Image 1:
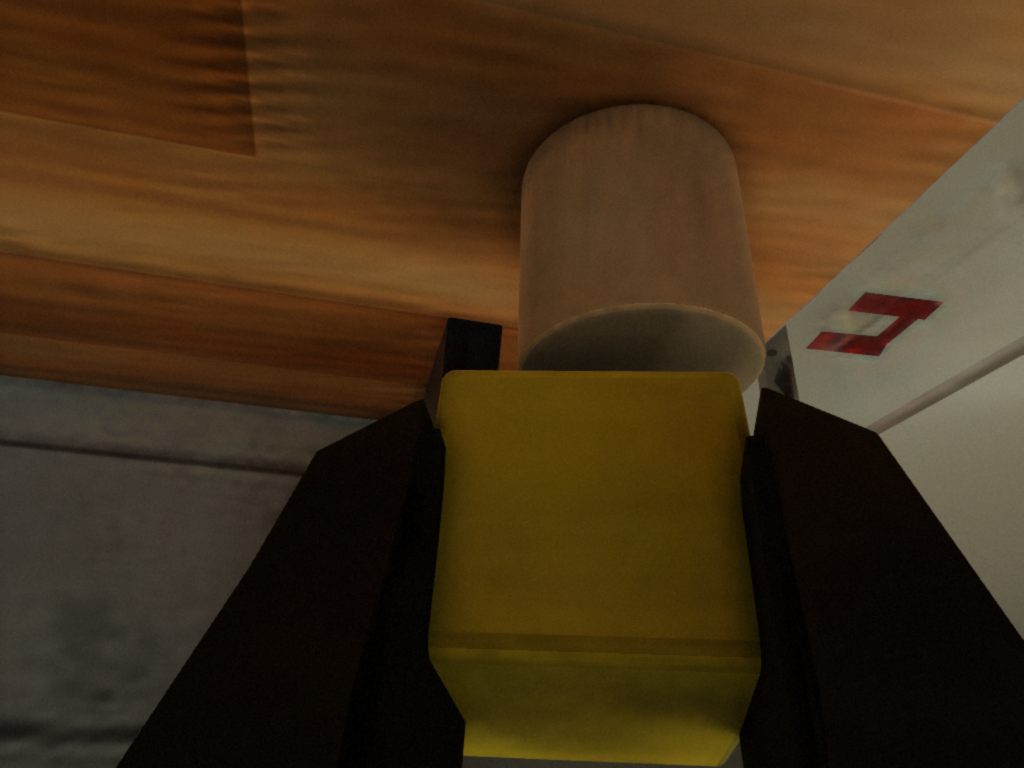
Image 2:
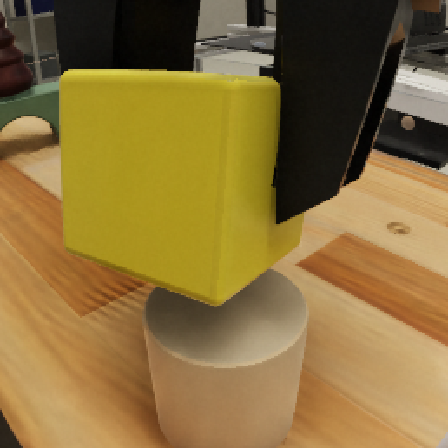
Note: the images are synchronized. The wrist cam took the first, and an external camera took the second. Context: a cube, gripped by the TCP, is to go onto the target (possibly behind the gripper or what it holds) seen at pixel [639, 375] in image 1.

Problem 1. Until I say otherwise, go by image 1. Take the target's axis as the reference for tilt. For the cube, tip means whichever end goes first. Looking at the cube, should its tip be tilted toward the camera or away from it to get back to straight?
toward
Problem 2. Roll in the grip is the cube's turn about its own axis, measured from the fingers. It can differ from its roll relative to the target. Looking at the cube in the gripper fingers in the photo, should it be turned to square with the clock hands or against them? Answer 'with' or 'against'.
against
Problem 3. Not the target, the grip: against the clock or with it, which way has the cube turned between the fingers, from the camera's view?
with
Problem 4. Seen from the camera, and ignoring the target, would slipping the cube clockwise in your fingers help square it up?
No
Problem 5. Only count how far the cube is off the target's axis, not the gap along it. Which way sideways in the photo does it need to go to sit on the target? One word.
right
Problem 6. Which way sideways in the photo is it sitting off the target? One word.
left
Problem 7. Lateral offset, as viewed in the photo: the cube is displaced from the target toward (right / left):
Left
